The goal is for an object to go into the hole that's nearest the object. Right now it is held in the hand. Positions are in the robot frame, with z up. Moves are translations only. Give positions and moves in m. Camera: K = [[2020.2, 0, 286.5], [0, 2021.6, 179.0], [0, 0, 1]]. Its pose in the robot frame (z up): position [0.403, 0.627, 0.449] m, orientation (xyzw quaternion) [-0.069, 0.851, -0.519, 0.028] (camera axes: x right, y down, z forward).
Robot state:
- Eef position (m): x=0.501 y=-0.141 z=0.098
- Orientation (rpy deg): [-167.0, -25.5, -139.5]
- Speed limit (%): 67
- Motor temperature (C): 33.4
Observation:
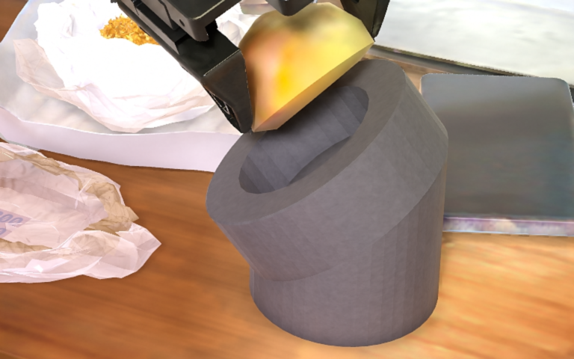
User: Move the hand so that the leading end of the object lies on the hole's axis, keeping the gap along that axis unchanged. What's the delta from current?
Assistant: x=0.012 y=0.008 z=-0.010
